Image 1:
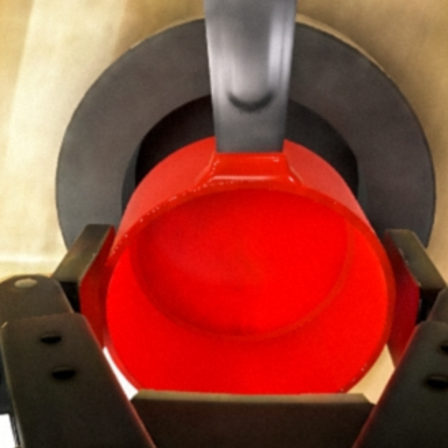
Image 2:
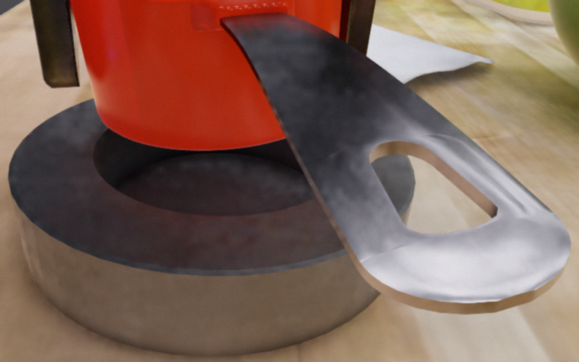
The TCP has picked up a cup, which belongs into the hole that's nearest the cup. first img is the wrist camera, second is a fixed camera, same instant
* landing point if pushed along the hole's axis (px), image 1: (243, 227)
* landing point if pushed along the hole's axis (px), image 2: (218, 140)
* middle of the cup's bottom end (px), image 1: (242, 246)
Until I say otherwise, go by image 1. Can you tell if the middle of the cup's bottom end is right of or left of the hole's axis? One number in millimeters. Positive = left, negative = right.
-0.5
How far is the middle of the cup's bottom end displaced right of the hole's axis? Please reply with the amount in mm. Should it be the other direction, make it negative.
+0.5
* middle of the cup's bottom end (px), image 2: (218, 101)
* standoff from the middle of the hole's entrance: 11.2 mm
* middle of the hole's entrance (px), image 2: (222, 147)
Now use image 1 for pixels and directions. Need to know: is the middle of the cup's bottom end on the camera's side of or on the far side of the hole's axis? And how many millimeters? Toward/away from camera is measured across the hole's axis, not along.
4.3 mm to the far side
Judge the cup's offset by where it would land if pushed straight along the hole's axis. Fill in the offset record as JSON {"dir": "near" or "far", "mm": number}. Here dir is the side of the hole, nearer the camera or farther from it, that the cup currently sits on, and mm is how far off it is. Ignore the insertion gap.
{"dir": "far", "mm": 4.3}
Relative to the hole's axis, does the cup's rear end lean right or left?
right
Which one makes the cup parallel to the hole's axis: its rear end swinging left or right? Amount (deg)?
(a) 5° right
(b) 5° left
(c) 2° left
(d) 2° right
b
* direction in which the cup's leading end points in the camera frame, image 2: [0.00, 0.86, 0.50]
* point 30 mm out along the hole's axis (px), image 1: (237, 267)
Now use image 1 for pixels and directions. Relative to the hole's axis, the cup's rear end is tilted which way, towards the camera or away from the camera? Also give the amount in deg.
1° away
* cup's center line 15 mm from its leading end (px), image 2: (214, 43)
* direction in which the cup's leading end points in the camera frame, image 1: [-0.01, -0.43, 0.90]
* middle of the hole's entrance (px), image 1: (243, 212)
